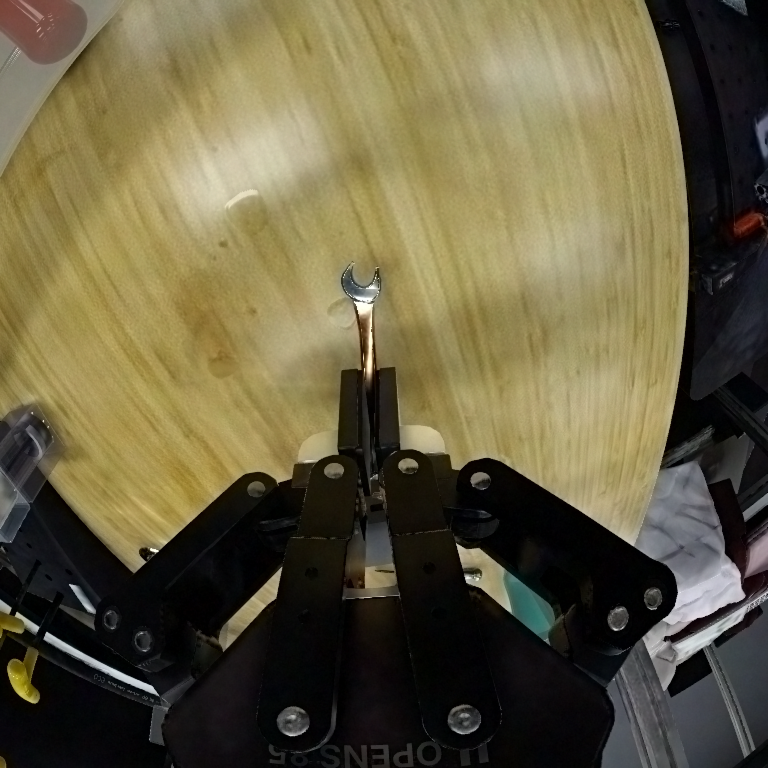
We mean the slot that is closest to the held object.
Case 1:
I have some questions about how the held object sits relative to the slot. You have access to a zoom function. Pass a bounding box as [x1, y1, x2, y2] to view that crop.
[320, 460, 420, 560]
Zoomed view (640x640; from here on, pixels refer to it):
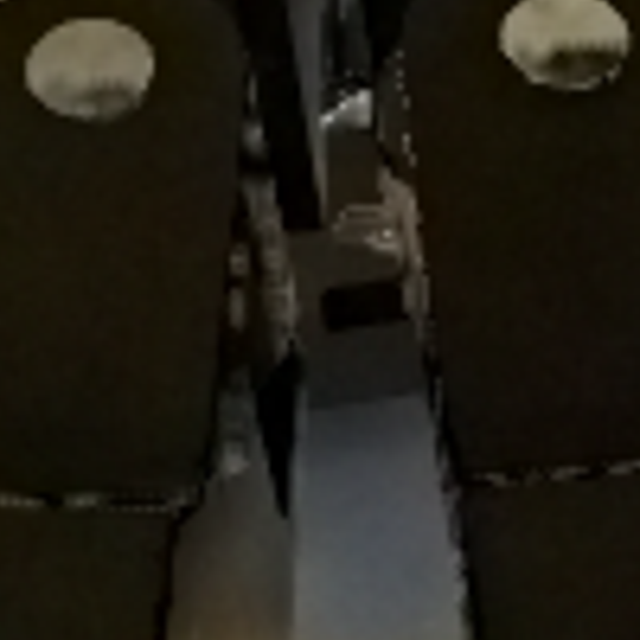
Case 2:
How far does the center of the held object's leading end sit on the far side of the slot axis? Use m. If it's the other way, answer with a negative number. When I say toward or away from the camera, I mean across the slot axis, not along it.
0.0001
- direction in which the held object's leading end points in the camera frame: [0.08, 0.94, 0.34]
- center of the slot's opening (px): (412,296)
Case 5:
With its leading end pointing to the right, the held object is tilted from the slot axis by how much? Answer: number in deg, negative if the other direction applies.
-5
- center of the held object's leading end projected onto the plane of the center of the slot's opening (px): (414,295)
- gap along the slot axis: 0.0050 m
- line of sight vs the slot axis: 38 degrees
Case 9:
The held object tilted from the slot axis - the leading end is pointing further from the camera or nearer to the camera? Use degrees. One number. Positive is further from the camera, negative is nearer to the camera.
-13
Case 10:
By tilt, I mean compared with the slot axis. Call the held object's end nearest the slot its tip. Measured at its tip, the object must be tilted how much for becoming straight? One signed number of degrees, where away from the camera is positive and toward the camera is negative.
+13°
